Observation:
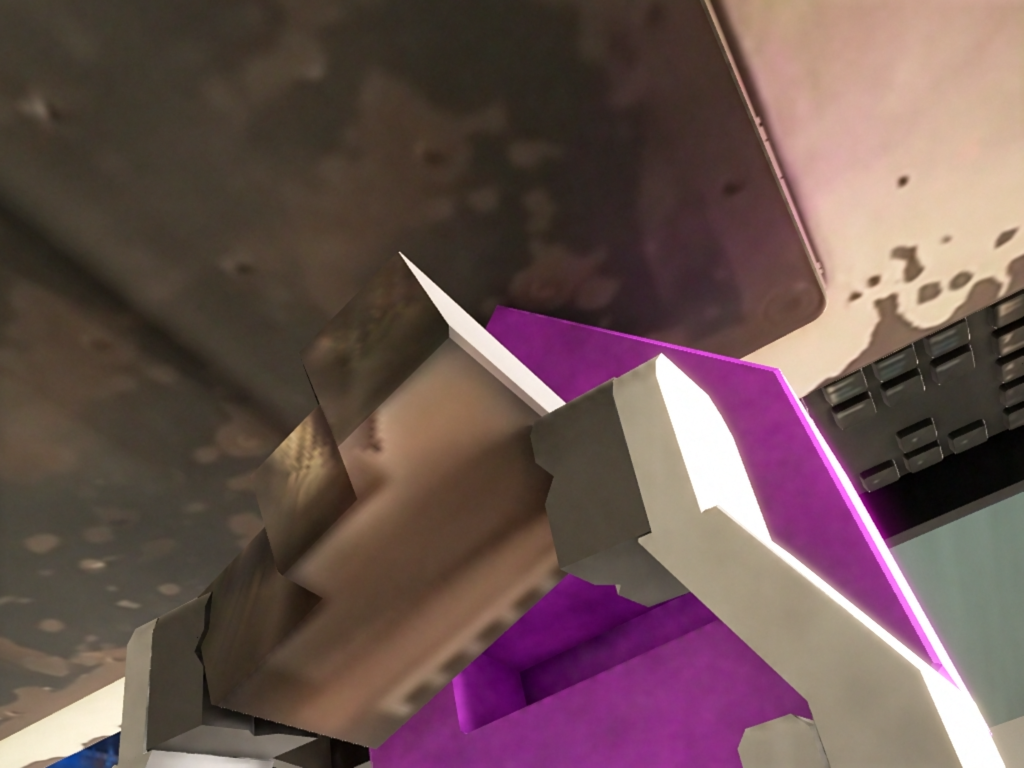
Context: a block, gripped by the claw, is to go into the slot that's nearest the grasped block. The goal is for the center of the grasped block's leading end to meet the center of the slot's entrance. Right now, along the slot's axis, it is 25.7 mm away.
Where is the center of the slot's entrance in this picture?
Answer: (584, 621)
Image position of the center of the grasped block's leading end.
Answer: (485, 586)
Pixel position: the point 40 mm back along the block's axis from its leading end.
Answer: (252, 463)
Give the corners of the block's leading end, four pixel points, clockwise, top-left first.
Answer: (344, 657), (590, 425), (651, 503), (376, 754)
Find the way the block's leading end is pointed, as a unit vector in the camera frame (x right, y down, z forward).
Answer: [0.58, 0.47, 0.67]
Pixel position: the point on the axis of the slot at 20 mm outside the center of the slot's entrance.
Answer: (517, 578)
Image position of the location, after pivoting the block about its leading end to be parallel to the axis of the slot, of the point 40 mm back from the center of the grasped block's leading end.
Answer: (268, 457)
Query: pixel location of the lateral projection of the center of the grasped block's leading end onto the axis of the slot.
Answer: (494, 564)
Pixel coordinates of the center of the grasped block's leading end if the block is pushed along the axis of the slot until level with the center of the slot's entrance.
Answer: (577, 640)
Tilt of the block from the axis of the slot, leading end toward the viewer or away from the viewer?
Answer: toward
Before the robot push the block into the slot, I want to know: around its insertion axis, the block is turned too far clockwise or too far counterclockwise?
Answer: Too far counterclockwise
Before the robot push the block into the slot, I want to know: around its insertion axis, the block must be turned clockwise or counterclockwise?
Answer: Clockwise
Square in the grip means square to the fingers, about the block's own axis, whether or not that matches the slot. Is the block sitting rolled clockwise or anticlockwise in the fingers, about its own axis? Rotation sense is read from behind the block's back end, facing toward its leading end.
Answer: anticlockwise
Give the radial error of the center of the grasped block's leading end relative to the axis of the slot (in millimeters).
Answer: 3 mm
